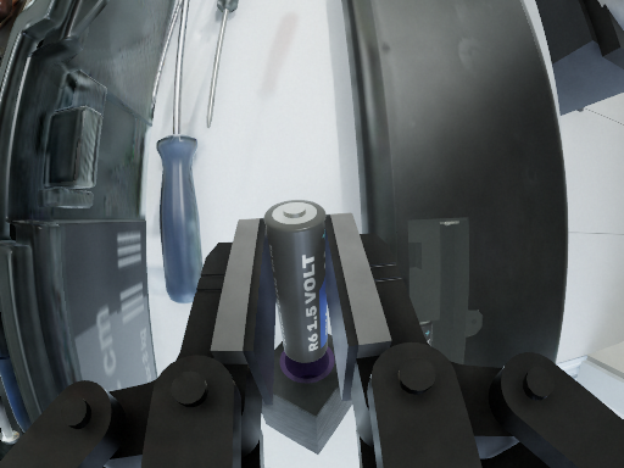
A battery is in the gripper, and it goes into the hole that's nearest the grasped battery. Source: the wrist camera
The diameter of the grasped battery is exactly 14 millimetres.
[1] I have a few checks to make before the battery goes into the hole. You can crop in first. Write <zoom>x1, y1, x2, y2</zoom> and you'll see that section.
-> <zoom>240, 180, 480, 420</zoom>
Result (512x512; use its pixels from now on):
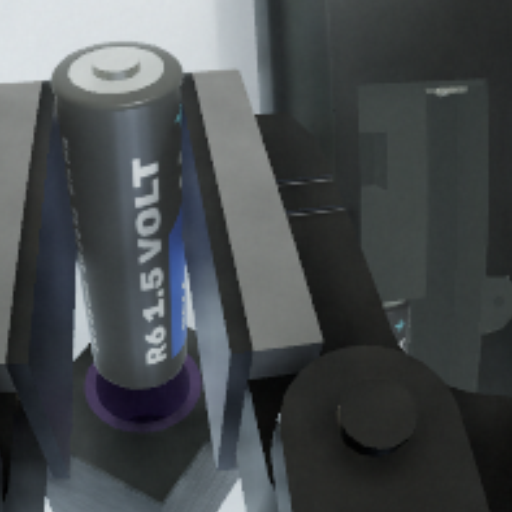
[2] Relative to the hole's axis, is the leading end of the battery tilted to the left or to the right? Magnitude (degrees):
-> 0°
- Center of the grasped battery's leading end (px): (139, 353)
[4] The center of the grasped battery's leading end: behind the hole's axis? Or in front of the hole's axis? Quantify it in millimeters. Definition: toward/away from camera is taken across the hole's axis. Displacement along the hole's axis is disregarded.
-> 0.6 mm behind
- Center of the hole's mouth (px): (142, 383)
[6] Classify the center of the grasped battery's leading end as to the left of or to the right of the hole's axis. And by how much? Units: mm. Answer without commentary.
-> 0.1 mm left
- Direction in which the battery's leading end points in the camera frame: [0.04, 0.84, 0.54]
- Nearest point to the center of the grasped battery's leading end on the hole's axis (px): (140, 356)
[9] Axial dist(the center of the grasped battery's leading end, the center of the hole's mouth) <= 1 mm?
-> No
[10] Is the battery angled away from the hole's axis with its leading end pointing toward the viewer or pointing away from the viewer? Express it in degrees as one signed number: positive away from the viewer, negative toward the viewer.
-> 0
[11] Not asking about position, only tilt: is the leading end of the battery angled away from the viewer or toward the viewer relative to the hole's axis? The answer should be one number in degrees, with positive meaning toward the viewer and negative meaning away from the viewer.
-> 0
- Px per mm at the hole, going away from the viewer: 5.1
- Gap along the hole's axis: 7.2 mm
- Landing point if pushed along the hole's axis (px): (142, 380)
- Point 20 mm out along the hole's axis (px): (136, 301)
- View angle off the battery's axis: 37°
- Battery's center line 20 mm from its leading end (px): (131, 261)
